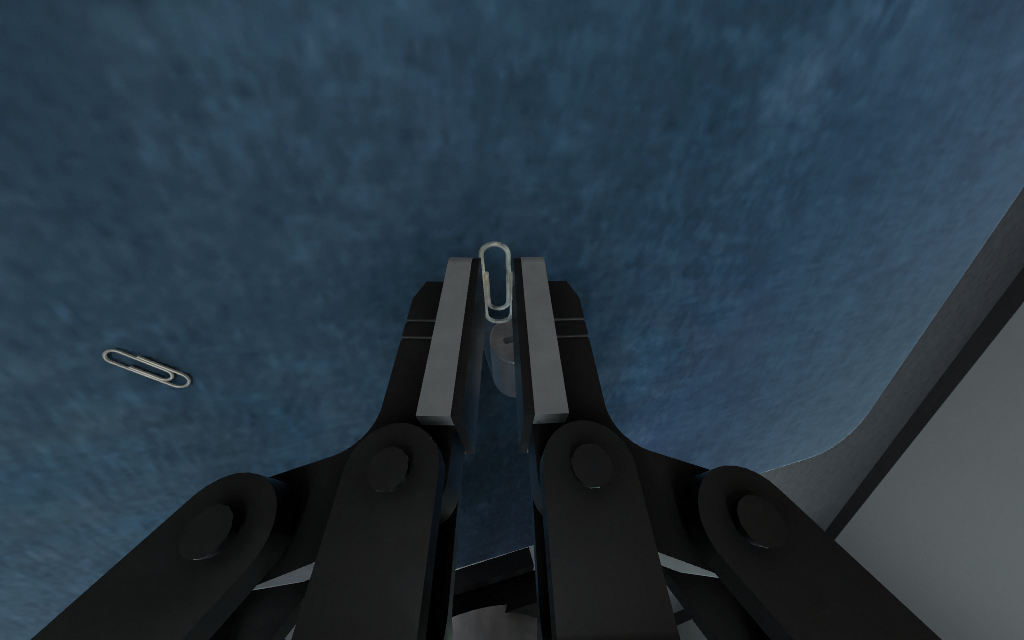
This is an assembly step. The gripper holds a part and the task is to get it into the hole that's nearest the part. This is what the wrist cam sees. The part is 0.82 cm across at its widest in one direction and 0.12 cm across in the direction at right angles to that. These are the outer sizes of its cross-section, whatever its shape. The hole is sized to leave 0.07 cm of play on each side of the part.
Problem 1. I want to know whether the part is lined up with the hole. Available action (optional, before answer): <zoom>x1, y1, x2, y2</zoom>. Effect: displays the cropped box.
<zoom>440, 240, 590, 390</zoom>
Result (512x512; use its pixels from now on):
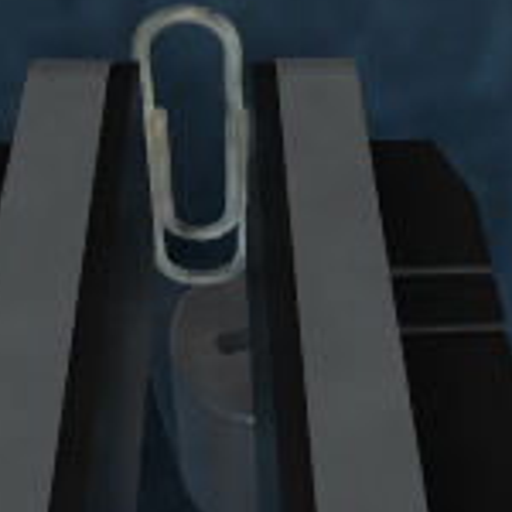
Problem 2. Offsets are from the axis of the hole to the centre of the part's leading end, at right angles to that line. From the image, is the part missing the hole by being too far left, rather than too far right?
Yes
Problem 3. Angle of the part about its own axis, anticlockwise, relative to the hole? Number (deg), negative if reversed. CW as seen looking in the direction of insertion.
-15
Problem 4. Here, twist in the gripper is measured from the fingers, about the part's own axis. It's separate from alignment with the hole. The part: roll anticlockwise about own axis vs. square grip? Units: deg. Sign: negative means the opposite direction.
1
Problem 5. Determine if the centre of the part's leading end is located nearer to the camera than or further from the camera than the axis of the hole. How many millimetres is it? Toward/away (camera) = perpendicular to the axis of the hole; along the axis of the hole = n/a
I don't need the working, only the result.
2.4 mm nearer
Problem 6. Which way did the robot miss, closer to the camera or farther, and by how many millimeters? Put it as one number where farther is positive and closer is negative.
-2.4 mm
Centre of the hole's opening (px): (264, 333)
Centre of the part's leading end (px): (202, 282)
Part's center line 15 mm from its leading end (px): (198, 158)
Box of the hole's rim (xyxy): [213, 311, 316, 356]
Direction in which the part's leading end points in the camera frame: [-0.01, 0.61, 0.79]
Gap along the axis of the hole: 11.7 mm
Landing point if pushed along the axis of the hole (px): (206, 355)
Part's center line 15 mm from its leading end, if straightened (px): (195, 160)
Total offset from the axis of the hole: 6.0 mm
